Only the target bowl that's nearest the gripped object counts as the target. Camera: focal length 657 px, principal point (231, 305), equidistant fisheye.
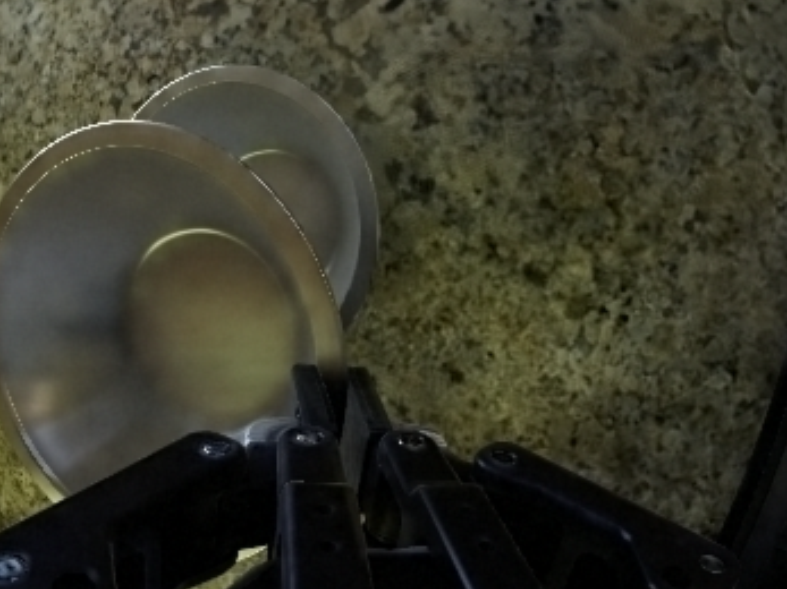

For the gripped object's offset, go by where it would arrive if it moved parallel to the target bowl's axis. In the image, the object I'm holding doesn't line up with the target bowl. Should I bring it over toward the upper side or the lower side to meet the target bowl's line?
upper
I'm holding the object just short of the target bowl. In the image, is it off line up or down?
down
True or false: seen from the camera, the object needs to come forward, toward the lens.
False
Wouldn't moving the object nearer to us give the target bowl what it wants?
No
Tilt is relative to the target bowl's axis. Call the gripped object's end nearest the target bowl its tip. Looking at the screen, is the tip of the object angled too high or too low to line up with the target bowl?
Too high
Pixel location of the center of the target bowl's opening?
(220, 227)
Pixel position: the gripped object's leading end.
(207, 327)
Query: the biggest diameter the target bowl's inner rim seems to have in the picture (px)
291 px
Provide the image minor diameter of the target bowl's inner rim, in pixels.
249 px
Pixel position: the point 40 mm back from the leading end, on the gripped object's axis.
(138, 353)
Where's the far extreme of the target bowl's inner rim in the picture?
(111, 253)
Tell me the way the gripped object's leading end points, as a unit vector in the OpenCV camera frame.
[0.50, -0.17, 0.85]
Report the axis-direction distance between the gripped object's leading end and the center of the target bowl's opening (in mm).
46.5 mm
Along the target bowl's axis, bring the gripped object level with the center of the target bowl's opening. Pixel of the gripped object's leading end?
(268, 308)
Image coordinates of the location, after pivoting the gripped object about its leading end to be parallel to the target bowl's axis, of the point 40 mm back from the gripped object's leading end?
(137, 350)
